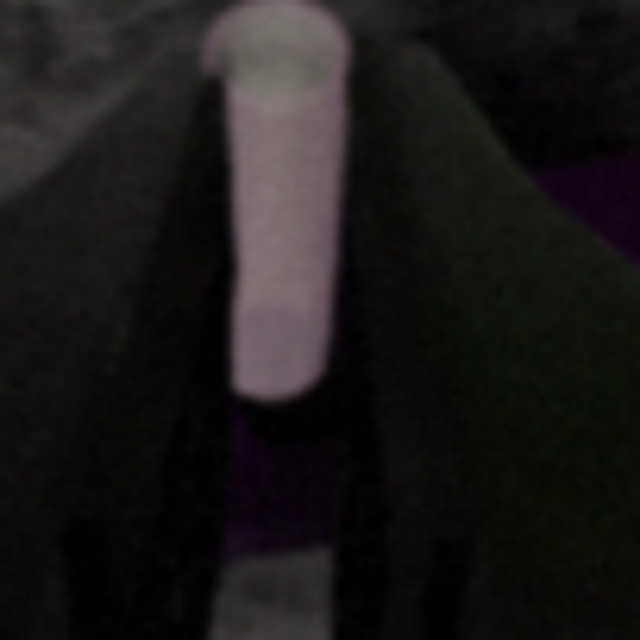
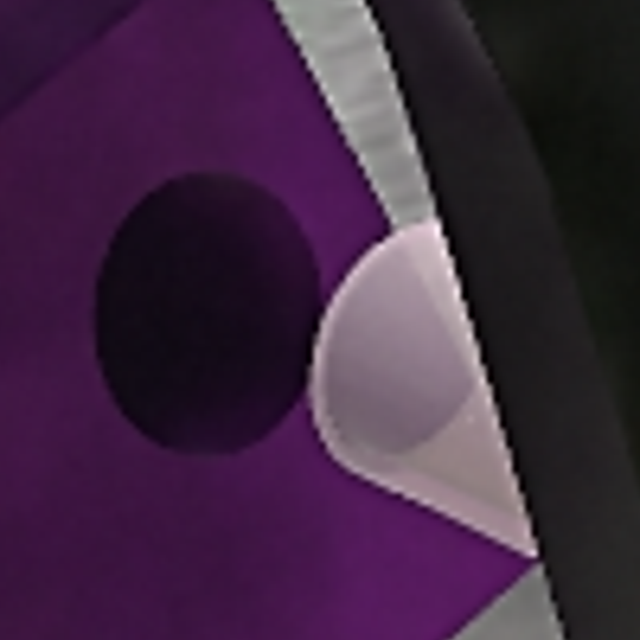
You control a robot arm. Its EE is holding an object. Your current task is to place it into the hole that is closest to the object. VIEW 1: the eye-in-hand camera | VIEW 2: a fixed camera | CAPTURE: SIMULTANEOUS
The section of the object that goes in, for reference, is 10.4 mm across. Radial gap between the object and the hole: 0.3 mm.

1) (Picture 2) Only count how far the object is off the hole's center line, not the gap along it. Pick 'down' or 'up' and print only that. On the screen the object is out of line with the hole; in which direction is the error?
down

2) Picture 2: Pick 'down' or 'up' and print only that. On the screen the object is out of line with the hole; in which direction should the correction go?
up

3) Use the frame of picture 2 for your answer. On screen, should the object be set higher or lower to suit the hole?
higher

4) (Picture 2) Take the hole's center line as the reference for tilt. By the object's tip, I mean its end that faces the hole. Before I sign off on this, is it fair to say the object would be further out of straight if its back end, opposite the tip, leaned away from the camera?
Yes

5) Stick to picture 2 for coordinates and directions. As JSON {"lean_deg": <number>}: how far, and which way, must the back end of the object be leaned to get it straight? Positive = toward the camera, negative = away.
{"lean_deg": 9}

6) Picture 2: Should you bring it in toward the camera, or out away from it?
In toward the camera

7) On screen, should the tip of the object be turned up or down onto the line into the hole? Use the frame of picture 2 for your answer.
down

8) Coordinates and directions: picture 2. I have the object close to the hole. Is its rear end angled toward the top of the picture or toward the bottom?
Bottom
